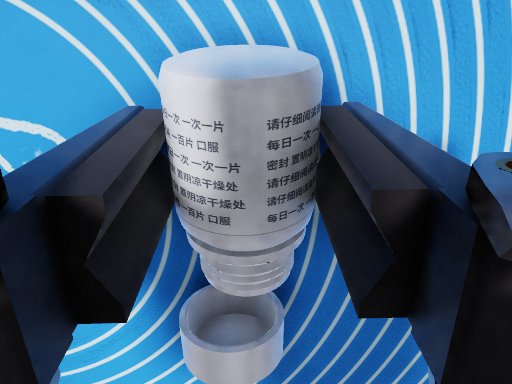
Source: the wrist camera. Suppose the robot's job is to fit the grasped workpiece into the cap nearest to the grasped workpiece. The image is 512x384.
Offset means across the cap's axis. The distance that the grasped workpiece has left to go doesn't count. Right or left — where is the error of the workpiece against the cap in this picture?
Right

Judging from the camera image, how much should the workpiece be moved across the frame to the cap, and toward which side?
5.2 mm toward the left

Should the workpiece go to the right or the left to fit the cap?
It should go to the left.

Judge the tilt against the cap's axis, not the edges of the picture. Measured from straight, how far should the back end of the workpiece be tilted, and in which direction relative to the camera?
5°, away from the camera
